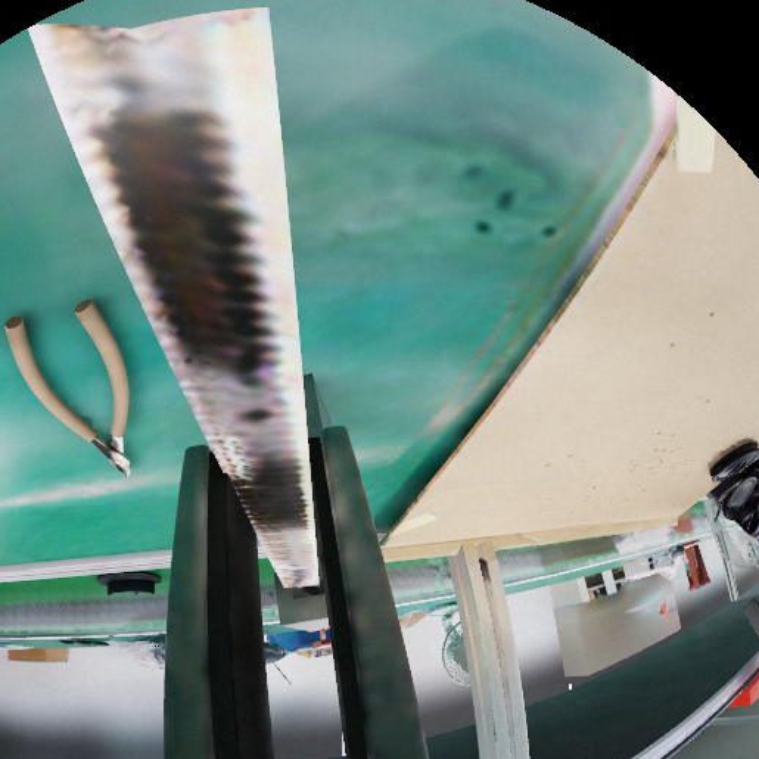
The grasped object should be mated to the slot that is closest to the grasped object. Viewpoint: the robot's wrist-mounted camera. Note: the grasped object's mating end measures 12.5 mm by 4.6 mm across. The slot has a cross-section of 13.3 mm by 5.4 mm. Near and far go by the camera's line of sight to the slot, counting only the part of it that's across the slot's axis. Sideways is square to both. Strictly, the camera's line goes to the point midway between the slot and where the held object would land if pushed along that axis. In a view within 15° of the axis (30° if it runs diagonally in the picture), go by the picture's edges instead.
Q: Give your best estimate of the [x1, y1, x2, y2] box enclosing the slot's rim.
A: [291, 577, 330, 599]

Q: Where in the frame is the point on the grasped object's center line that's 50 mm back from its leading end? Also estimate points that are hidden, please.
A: (287, 526)

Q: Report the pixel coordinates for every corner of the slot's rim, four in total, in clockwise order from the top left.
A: (291, 584), (327, 577), (330, 592), (293, 599)

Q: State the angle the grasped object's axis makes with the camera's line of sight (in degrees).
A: 14 degrees

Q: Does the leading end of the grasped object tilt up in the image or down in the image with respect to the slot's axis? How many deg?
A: Down, 10 degrees

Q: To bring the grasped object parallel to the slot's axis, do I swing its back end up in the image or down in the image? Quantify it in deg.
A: Down, 10 degrees

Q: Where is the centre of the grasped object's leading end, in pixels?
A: (301, 580)

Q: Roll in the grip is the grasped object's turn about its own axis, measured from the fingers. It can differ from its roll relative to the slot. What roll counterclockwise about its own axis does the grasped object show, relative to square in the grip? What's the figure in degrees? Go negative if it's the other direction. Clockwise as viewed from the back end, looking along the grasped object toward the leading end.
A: 0

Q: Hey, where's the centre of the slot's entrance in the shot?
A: (310, 588)

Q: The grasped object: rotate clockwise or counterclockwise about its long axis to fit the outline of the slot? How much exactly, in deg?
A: Counterclockwise, 1 degree

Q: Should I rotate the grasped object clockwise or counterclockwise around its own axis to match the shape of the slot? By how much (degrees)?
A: Counterclockwise, 1 degree

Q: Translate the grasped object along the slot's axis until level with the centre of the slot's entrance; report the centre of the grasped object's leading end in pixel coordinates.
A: (303, 581)

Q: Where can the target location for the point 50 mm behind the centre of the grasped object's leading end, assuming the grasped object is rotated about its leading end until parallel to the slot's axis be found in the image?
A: (242, 544)

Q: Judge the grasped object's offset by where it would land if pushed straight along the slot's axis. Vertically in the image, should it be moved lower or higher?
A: Lower

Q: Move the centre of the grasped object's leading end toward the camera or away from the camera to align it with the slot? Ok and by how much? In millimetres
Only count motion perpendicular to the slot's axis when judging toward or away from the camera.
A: Toward, 3.6 mm

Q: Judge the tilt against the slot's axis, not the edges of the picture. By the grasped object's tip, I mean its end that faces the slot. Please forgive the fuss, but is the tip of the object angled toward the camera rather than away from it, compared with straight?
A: No

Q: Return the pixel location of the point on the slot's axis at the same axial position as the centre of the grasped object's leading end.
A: (308, 587)

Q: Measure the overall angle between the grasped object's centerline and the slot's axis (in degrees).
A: 13 degrees
